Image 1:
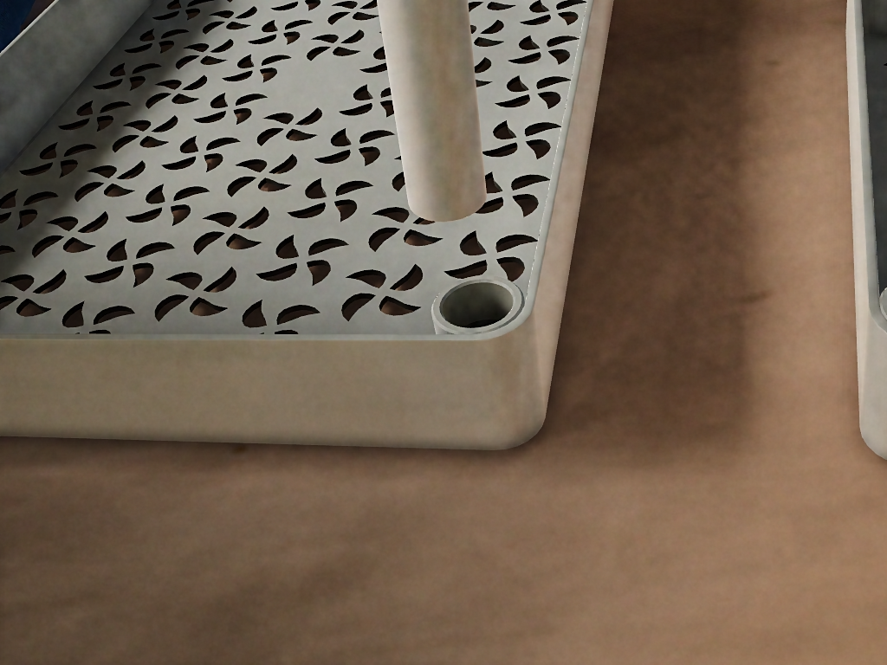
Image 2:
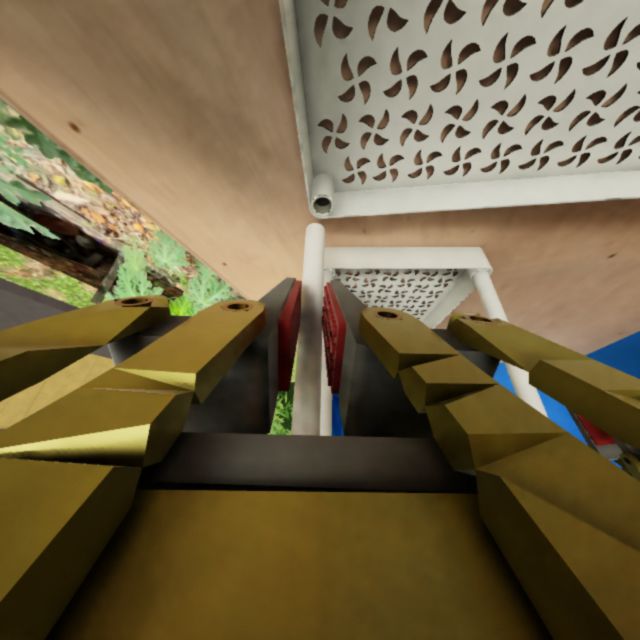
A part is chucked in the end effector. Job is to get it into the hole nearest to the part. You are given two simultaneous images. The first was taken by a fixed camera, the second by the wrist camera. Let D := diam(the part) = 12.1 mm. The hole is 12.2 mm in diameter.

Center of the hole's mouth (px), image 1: (477, 303)
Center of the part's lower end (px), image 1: (447, 199)
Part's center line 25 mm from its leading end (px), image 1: (429, 52)
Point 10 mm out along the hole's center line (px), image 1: (468, 256)
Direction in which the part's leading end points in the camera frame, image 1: [0.11, 0.74, 0.66]
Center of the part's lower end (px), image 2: (315, 230)
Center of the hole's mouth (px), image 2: (322, 206)
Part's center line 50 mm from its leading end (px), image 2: (312, 298)
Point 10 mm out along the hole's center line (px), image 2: (322, 215)
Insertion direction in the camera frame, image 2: [0.02, -0.89, 0.46]
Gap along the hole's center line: 24.2 mm
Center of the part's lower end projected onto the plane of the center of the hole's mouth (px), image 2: (316, 206)
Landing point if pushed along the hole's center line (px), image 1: (470, 318)
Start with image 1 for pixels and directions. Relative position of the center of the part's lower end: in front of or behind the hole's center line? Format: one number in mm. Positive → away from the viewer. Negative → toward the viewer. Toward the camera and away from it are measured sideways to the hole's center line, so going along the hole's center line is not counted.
-3.8
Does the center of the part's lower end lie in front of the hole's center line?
Yes
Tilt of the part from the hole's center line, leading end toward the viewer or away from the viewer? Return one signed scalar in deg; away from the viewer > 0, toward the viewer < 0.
2
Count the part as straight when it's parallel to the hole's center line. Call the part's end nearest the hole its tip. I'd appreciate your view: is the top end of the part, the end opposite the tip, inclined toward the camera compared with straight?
Yes
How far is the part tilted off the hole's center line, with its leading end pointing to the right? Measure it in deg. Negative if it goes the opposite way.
-3
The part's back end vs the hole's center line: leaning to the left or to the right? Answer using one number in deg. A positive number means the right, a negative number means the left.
3
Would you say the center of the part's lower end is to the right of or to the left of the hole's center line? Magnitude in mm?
Left, 1.6 mm
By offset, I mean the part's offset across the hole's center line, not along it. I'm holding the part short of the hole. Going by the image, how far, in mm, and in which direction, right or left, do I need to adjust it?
1.6 mm, right
